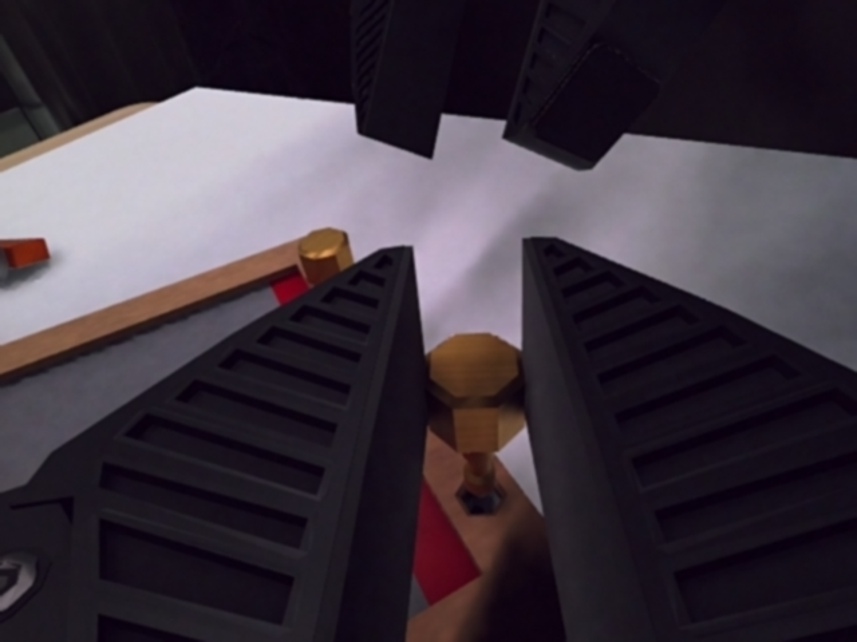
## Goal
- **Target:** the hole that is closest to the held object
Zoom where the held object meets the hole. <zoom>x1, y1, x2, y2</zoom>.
<zoom>380, 380, 560, 560</zoom>
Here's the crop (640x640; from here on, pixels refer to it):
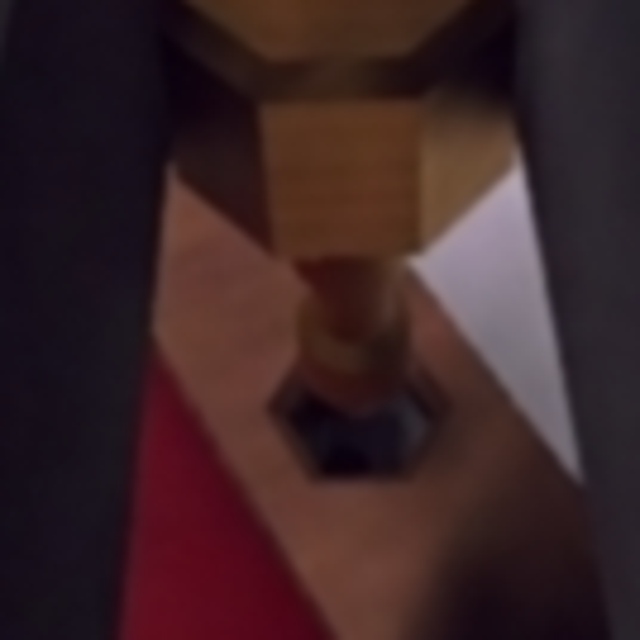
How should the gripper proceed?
It's lined up and straight, so slide it straight in.
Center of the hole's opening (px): (358, 407)
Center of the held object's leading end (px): (358, 397)
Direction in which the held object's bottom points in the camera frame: [0.10, 0.74, 0.67]
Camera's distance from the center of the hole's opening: 10.7 cm
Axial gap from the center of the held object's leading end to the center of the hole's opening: 0.9 mm
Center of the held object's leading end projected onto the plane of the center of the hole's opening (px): (359, 405)
